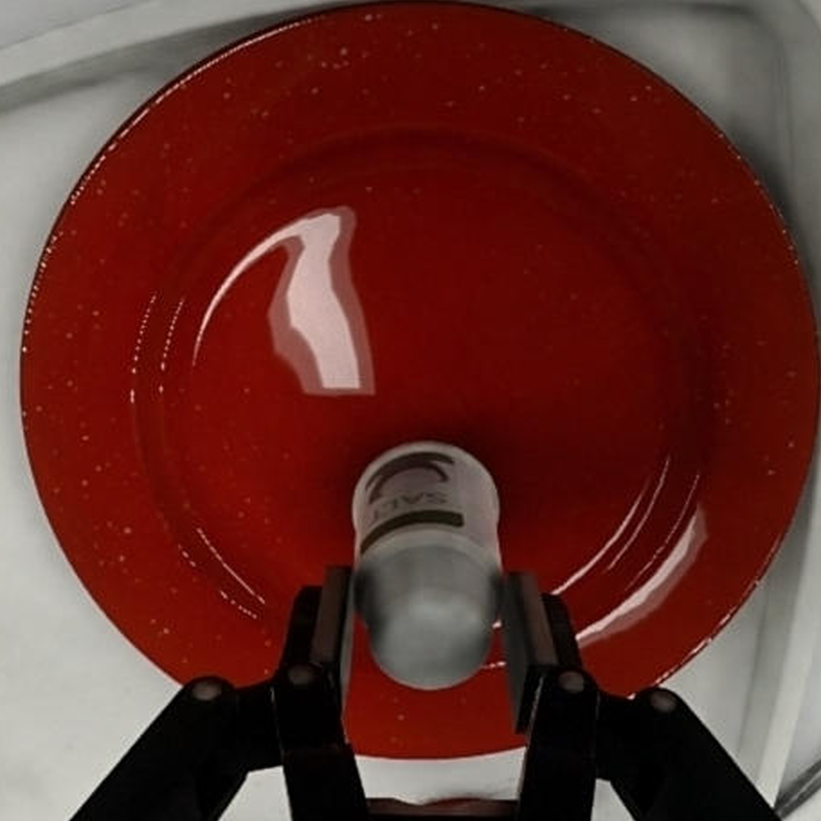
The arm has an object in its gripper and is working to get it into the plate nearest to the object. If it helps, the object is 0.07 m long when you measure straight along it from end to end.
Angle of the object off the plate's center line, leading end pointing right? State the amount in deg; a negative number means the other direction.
-1
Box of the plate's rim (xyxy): [97, 91, 736, 684]
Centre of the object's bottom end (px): (425, 508)
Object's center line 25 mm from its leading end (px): (427, 549)
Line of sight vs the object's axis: 27°
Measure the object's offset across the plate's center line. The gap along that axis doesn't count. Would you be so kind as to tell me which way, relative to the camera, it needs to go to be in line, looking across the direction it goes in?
Toward the camera
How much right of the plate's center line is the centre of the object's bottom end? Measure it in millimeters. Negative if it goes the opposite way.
2.3
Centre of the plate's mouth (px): (416, 429)
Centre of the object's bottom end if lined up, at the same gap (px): (417, 437)
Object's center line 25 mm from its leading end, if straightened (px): (426, 549)
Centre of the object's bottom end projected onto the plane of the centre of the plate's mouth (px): (425, 498)
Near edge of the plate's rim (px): (408, 83)
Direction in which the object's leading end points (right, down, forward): [0.02, -0.46, 0.89]
